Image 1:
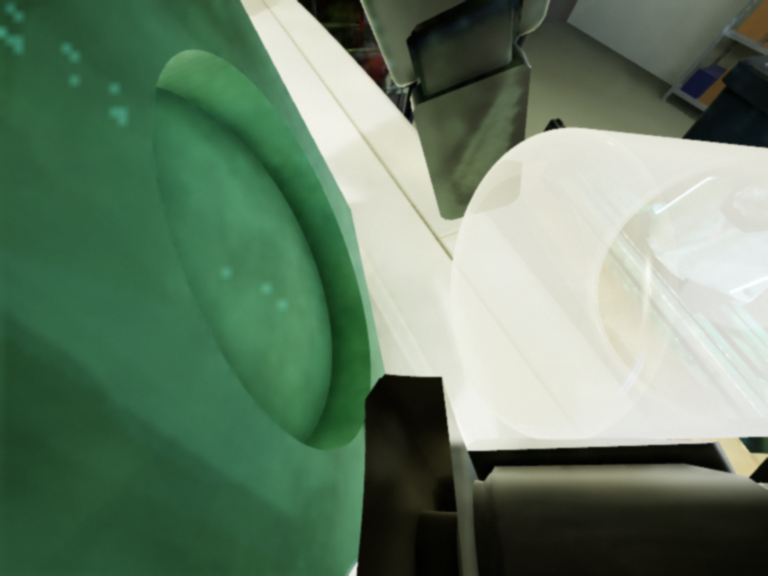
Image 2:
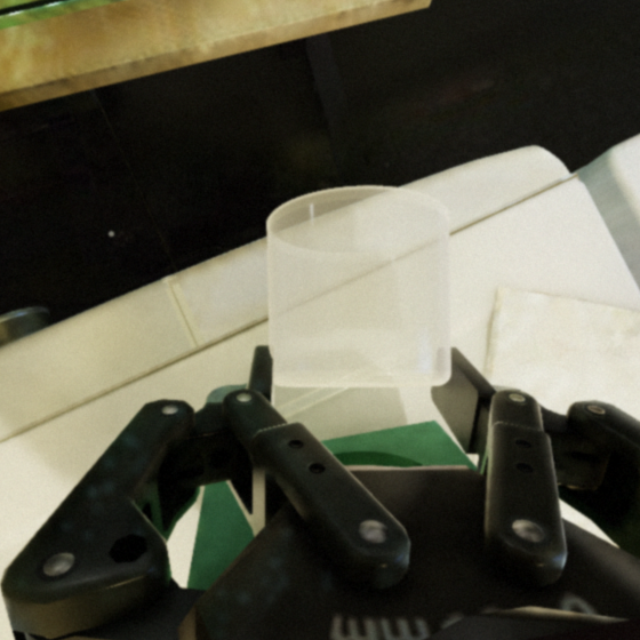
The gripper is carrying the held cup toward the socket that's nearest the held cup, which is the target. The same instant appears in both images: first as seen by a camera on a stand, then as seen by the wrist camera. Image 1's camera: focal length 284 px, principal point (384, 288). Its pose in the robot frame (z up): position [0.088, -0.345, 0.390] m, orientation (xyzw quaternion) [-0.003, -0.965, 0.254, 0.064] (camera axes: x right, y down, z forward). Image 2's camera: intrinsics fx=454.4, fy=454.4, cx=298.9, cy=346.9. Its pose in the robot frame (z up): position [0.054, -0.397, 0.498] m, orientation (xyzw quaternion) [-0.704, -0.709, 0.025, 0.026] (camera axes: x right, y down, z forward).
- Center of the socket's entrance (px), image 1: (315, 259)
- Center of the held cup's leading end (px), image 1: (498, 284)
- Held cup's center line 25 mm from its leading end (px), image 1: (596, 288)
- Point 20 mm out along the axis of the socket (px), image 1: (411, 228)
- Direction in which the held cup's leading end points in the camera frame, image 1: [-0.99, -0.03, -0.15]
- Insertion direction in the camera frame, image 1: [-0.95, 0.29, 0.12]
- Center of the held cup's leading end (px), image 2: (358, 386)
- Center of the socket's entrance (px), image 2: (351, 504)
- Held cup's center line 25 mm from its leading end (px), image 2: (357, 315)
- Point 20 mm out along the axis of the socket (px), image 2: (344, 452)
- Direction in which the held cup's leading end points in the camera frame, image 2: [0.00, 0.99, -0.10]
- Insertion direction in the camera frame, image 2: [0.15, 0.95, 0.29]
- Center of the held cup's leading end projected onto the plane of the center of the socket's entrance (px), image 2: (368, 472)
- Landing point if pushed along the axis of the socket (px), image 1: (350, 327)
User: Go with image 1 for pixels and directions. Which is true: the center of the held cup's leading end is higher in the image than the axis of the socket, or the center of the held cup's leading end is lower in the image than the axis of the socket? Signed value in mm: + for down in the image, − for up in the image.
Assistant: 16.2
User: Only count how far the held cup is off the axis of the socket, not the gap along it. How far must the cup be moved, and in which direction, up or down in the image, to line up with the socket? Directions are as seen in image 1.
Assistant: 16.2 mm up
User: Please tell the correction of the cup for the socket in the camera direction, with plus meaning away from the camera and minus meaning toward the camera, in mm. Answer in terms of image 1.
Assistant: -10.0 mm
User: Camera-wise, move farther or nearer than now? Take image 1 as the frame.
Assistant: Nearer
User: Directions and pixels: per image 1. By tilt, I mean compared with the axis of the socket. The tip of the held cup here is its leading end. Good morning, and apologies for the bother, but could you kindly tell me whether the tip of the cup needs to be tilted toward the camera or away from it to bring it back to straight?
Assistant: Away
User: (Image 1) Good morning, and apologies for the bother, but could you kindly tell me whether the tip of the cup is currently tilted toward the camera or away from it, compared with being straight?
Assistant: Toward
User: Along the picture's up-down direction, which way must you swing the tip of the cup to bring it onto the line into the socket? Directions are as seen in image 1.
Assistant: Downward
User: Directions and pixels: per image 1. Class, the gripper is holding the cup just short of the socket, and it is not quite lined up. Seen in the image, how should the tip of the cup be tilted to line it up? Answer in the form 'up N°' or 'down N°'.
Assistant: down 19°
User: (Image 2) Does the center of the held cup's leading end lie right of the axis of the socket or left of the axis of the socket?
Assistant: Right
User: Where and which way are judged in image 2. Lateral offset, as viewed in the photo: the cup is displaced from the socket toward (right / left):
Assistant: Right
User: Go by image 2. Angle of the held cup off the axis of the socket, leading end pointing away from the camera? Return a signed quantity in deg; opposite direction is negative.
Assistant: -24
